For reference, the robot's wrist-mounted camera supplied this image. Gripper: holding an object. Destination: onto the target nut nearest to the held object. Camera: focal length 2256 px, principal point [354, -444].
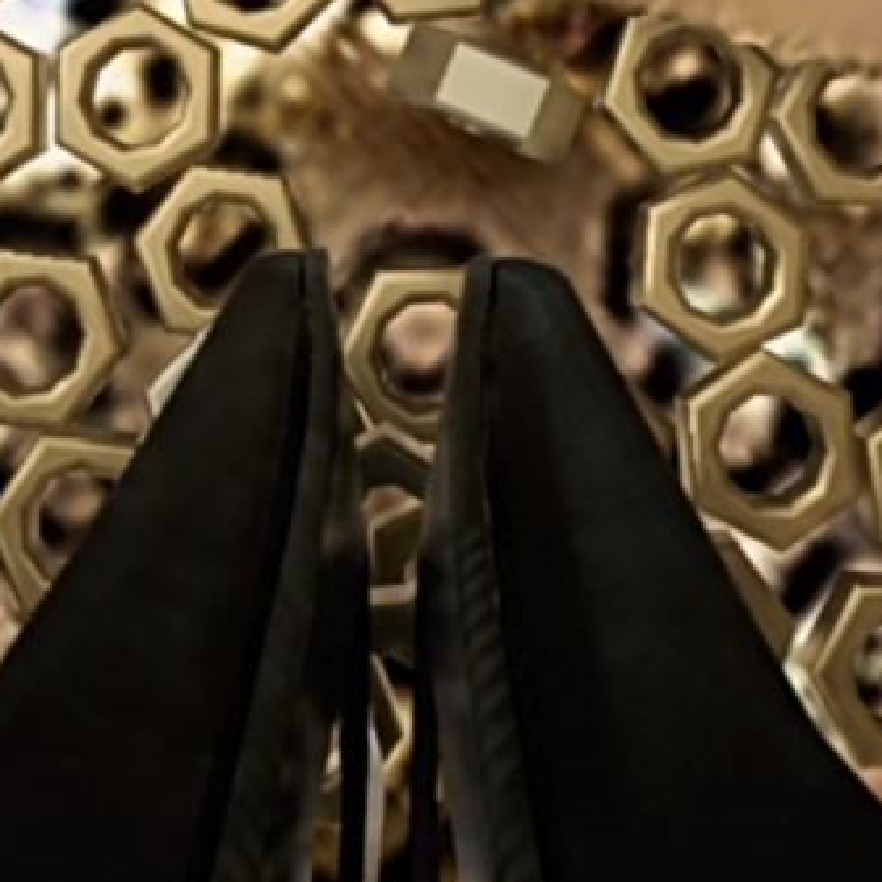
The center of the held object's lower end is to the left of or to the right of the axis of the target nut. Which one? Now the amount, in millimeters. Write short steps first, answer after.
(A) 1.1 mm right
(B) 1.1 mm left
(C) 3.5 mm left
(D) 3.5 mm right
Leading end at [384, 528], target nut at [305, 725]
Gap along the axis ≈ 4.7 mm
Pushed straight on, it lands at [382, 512]
Its miss has a component of 76.9 px to the right
Scale that way ≈ 21.69 px/mm
Offset = 76.9 / 21.69 = 3.5 mm
Final answer: D
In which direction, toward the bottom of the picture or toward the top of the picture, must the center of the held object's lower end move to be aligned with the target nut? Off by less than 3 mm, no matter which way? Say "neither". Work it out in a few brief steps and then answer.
Leading end at [384, 528], target nut at [305, 725]
Gap along the axis ≈ 4.7 mm
Pushed straight on, it lands at [382, 512]
Its miss has a component of 212.5 px toward the top of the picture
Scale that way ≈ 23.6 px/mm
Offset = 212.5 / 23.6 = 9.0 mm
Final answer: down
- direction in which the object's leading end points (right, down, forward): [0.02, 0.21, 0.98]
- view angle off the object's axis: 11°
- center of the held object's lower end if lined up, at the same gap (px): [303, 751]
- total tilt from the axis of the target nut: 3°
